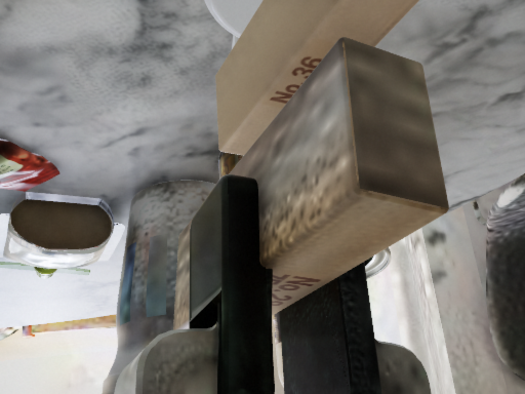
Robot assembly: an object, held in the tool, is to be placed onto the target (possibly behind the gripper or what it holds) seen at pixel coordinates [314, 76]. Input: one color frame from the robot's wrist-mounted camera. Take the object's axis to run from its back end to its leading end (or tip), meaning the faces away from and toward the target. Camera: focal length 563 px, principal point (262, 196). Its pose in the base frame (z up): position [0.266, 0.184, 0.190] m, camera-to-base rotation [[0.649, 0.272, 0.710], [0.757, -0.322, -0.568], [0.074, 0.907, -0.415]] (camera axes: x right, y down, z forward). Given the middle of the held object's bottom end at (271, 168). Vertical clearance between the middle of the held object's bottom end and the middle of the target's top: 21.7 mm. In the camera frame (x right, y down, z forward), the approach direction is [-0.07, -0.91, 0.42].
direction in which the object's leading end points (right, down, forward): [-0.01, -0.89, 0.46]
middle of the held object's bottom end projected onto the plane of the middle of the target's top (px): (262, 78)
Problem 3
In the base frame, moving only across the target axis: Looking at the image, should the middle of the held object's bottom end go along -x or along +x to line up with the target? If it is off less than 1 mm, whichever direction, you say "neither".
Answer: +x
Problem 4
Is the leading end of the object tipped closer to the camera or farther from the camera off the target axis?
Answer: farther
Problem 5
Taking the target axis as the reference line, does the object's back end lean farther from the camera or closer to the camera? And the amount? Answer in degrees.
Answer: closer, 3 degrees
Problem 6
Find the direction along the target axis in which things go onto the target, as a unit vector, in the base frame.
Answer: [0.00, 0.00, -1.00]
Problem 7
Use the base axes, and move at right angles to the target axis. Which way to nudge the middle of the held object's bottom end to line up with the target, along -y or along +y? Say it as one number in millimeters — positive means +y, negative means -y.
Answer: +8.2
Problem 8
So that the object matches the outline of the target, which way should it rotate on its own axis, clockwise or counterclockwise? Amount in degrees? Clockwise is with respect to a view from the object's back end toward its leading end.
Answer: clockwise, 1 degree
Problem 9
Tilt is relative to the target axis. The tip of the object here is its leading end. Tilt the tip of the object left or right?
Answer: Left
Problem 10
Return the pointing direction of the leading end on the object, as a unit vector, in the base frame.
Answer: [0.08, 0.01, -1.00]
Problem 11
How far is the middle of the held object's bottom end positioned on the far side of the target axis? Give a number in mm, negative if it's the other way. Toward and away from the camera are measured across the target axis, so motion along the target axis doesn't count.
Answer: -1.4
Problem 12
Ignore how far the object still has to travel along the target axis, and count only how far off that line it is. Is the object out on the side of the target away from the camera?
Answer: No
